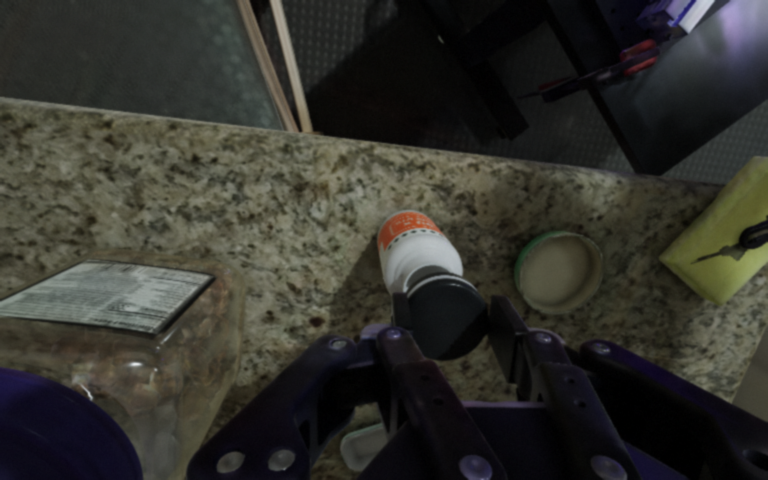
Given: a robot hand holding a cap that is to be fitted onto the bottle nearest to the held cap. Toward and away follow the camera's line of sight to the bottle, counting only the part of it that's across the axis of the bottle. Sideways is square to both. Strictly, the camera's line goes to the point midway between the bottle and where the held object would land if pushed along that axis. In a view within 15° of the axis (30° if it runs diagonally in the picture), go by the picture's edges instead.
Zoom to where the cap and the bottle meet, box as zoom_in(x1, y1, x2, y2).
zoom_in(360, 230, 520, 390)
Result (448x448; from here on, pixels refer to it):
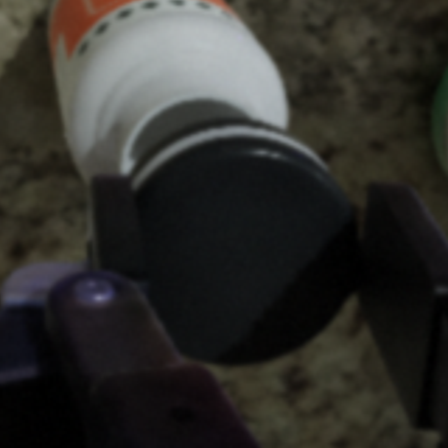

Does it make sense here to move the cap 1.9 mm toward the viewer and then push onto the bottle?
Not yet. That move goes the wrong way. Tilt the cap's tail end 4° away from the viewer, pivoting on its leading end. Move the cap 1.9 mm away from the viewer. Then slide it straight on.

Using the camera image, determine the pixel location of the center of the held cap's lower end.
[225, 225]

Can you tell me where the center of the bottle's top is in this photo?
[198, 165]

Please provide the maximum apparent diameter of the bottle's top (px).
156 px

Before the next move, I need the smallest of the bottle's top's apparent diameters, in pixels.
140 px

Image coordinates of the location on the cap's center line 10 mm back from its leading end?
[236, 250]

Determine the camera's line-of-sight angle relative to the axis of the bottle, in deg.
27°

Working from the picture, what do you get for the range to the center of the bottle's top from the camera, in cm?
21.1 cm

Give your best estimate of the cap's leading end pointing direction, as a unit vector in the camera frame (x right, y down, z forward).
[-0.03, -0.23, 0.97]

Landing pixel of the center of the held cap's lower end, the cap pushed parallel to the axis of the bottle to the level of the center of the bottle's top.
[194, 158]
